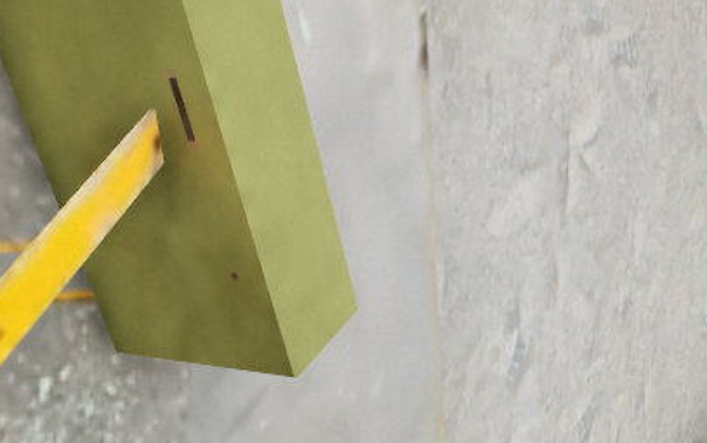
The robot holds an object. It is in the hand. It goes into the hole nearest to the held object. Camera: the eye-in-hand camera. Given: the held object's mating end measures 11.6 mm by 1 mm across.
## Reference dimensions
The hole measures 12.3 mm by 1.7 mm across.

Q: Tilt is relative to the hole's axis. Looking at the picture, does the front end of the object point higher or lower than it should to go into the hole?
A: higher
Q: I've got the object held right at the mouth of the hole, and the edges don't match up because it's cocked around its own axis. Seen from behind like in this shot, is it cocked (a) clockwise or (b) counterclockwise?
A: a
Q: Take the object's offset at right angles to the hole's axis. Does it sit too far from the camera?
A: Yes.
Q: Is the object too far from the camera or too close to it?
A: Too far from the camera, by 6 mm.
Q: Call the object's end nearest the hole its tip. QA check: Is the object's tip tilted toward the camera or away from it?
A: The tip is tilted 8° away from the camera.
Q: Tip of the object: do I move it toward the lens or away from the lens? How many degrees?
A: Toward the lens, 8°
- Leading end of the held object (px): (157, 135)
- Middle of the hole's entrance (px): (182, 110)
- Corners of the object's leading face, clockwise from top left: (150, 107), (155, 107), (164, 162), (160, 162)
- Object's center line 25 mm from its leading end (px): (96, 209)
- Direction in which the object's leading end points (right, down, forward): [0.43, -0.63, 0.64]
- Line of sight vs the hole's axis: 44 degrees
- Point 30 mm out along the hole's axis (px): (76, 185)
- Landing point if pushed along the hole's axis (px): (167, 129)
